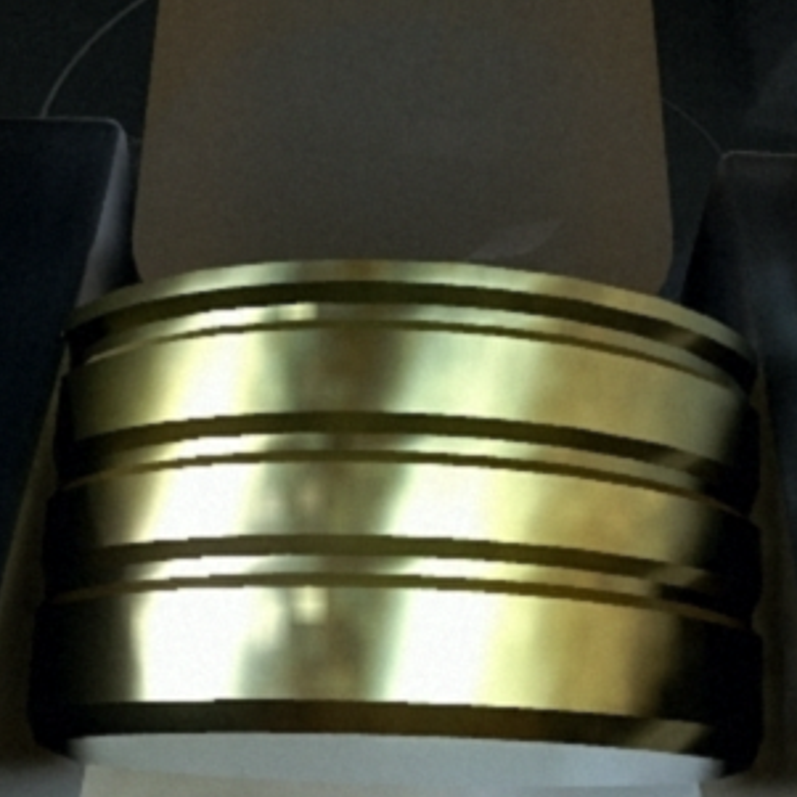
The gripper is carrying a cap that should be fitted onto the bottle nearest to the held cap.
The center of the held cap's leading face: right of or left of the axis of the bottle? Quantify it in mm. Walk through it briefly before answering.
Leading end at (409, 371), bottle at (403, 259)
Gap along the axis ≈ 6.3 mm
Pushed straight on, it lands at (410, 253)
Its miss has a component of 6.8 px right
Scale that way ≈ 21.75 px/mm
Offset = 6.8 / 21.75 = 0.3 mm
So: right, 0.3 mm

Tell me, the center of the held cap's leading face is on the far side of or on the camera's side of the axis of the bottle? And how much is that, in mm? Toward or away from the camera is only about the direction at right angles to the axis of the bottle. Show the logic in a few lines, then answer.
Leading end at (409, 371), bottle at (403, 259)
Gap along the axis ≈ 6.3 mm
Pushed straight on, it lands at (410, 253)
Its miss has a component of 5.8 px towards the camera
Scale that way ≈ 12.06 px/mm
Offset = 5.8 / 12.06 = 0.5 mm
So: camera's side, 0.5 mm

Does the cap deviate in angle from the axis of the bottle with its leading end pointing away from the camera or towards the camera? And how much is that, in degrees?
towards, 14°

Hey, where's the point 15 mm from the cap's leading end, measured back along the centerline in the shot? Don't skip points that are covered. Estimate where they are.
(393, 724)

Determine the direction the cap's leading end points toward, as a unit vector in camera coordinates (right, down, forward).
[0.03, -0.94, 0.35]
